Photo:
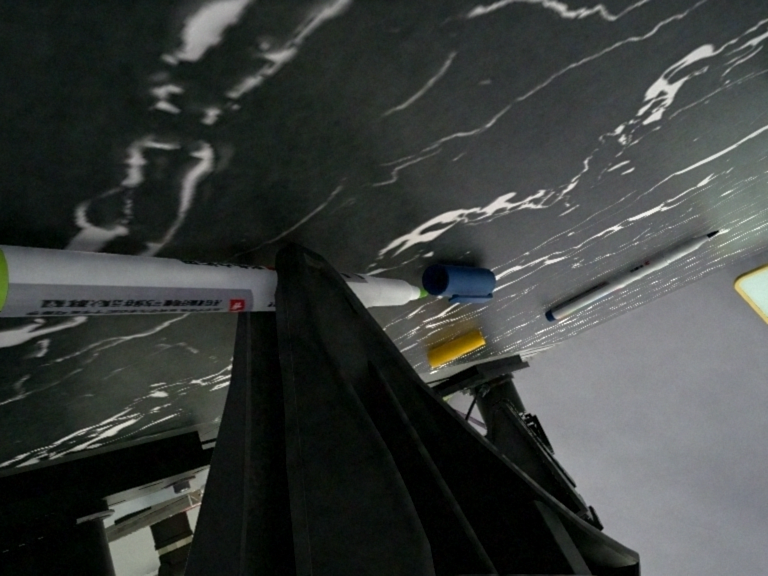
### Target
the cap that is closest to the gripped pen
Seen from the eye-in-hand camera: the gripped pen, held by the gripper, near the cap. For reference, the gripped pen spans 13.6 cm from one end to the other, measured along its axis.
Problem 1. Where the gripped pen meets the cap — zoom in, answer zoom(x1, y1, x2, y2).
zoom(370, 250, 470, 350)
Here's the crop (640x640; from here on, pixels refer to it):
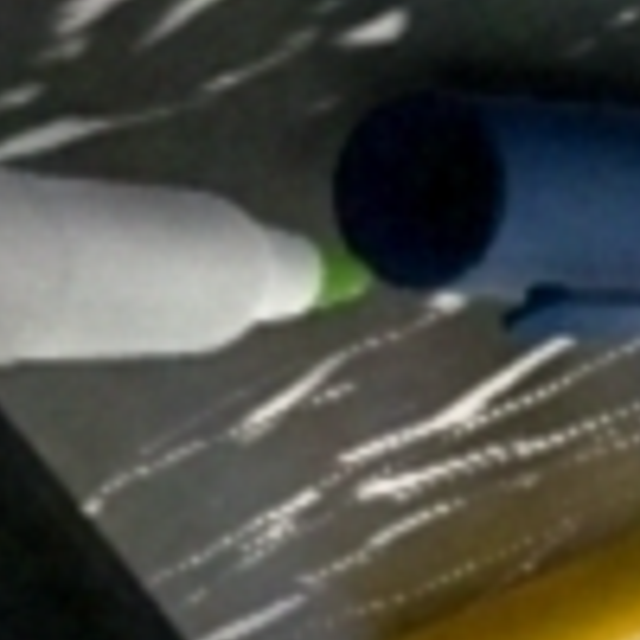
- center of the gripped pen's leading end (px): (361, 276)
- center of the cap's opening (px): (417, 191)
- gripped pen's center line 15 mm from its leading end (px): (213, 272)
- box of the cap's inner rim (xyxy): [342, 105, 495, 278]
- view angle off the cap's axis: 28°
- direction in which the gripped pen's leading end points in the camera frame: [0.55, 0.02, 0.83]
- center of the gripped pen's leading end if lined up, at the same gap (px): (397, 190)
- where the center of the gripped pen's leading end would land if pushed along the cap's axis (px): (381, 276)
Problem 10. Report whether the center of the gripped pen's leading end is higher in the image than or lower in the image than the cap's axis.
lower
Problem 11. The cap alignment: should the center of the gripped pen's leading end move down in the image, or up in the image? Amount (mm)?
4.6 mm up
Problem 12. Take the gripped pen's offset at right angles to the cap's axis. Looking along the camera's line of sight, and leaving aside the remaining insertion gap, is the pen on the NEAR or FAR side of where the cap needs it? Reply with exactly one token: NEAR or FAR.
FAR
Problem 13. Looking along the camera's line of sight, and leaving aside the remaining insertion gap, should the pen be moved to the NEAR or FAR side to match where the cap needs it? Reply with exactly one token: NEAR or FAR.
NEAR
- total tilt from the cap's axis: 0°
